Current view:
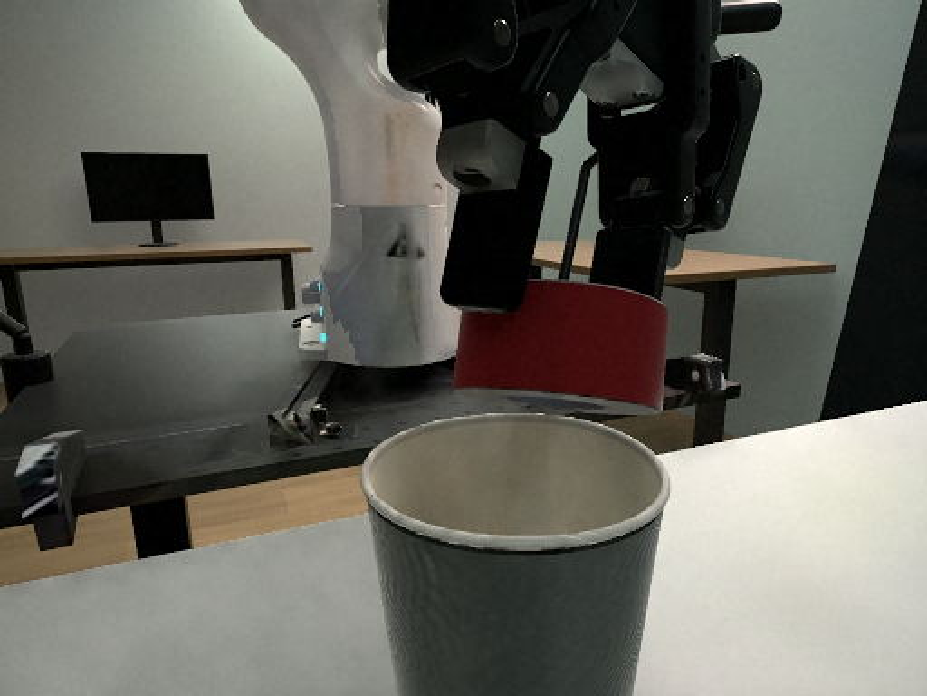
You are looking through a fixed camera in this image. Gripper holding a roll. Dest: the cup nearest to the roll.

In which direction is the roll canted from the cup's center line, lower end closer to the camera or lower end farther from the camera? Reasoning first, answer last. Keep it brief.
If it were straight, the roll would be seen about 72° from end-on
It's seen about 94° from end-on
Its tail end leans 94 - 72 = 22° farther from the camera, so its lower end points closer to the camera
=> closer
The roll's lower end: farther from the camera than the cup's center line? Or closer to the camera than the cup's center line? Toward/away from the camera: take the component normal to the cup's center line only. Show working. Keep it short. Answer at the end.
Lower end at (555,403), cup at (513,464)
Gap along the axis ≈ 24.2 mm
Pushed straight in, it lands at (553,490)
Its miss has a component of 24.3 px closer to the camera
Scale that way ≈ 1.54 px/mm
Offset = 24.3 / 1.54 = 15.8 mm
=> closer
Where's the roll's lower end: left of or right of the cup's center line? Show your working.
Lower end at (555,403), cup at (513,464)
Gap along the axis ≈ 24.2 mm
Pushed straight in, it lands at (553,490)
Its miss has a component of 40.7 px right
Scale that way ≈ 3.62 px/mm
Offset = 40.7 / 3.62 = 11.2 mm
=> right
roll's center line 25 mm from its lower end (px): (564,308)
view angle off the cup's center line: 66 deg
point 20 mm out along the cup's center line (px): (513,399)
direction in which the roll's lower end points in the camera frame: [-0.11, 0.98, -0.15]
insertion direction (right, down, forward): [0.01, 0.97, 0.23]
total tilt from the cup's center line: 23 deg
